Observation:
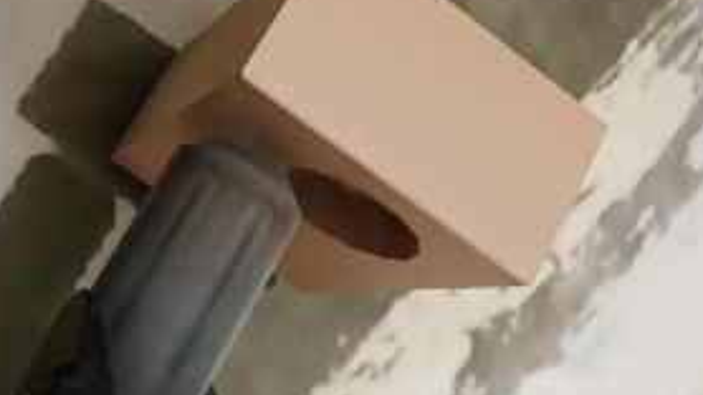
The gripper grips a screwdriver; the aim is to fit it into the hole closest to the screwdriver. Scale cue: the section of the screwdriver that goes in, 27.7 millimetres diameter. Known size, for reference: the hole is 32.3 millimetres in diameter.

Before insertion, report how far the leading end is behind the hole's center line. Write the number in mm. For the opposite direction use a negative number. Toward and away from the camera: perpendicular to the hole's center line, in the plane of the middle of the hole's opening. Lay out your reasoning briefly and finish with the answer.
Leading end at (248, 167), hole at (342, 214)
Gap along the axis ≈ 2.6 mm
Pushed straight in, it lands at (254, 156)
Its miss has a component of 7.0 px toward the viewer
Scale that way ≈ 1.76 px/mm
Offset = 7.0 / 1.76 = 4.0 mm
Answer: -4.0
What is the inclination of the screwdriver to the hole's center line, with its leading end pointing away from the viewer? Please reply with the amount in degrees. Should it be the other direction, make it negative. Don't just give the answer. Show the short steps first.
If it were straight, the screwdriver would be seen about 71° from end-on
It's seen about 71° from end-on
Its back end leans 71 - 71 = 0°
Answer: 0
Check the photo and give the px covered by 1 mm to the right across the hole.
5.3
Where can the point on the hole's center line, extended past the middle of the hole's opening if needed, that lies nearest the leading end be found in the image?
(336, 225)
